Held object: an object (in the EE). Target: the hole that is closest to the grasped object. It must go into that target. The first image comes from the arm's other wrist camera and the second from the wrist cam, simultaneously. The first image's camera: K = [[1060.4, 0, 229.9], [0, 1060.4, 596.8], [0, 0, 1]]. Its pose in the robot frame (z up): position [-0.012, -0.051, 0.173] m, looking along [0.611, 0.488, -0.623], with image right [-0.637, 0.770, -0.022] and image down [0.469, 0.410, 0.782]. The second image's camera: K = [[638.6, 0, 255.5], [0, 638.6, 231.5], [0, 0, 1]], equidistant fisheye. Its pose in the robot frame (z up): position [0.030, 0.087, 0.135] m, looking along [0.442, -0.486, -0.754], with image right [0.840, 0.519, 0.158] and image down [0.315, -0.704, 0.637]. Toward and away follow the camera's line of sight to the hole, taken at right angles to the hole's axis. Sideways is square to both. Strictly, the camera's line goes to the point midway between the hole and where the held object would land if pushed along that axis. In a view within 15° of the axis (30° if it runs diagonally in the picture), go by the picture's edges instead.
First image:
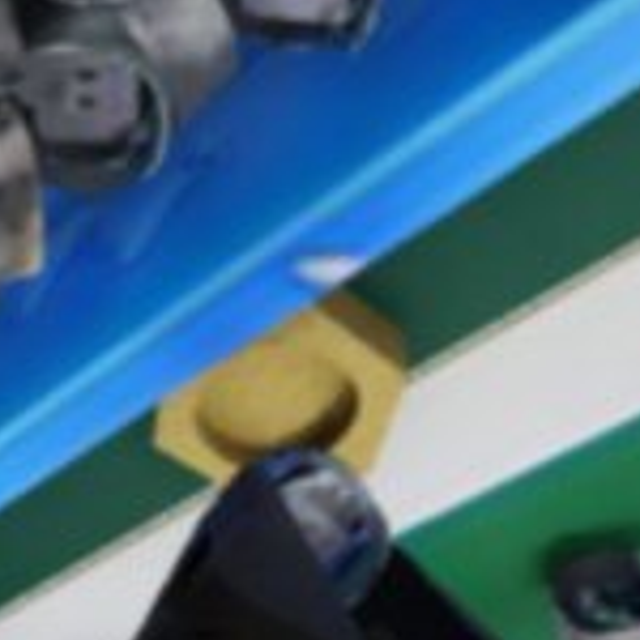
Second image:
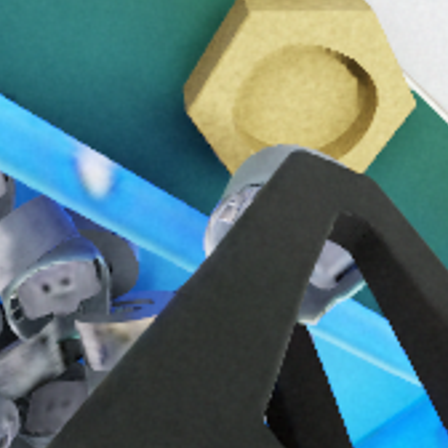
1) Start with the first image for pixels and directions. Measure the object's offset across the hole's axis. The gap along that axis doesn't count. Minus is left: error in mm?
2.5 mm
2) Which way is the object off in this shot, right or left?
It's off to the right.
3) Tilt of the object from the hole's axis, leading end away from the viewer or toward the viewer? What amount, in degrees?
Away, 21°
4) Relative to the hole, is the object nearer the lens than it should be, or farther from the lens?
Nearer
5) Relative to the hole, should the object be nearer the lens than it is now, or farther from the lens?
Farther
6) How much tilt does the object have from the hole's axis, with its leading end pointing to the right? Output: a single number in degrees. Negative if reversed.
-10
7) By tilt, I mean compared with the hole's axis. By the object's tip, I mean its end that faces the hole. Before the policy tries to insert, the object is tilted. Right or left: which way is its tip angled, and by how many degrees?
Left, 10 degrees
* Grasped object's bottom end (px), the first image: (291, 524)
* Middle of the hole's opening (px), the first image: (275, 412)
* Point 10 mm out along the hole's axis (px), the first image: (275, 447)
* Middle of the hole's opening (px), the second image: (306, 108)
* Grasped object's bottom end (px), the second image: (303, 215)
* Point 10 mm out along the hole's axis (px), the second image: (317, 131)
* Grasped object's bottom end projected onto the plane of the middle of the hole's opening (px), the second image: (265, 108)
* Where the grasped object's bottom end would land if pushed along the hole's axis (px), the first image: (288, 376)
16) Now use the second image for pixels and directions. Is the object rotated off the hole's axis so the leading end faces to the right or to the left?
Right
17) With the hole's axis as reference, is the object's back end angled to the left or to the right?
Left
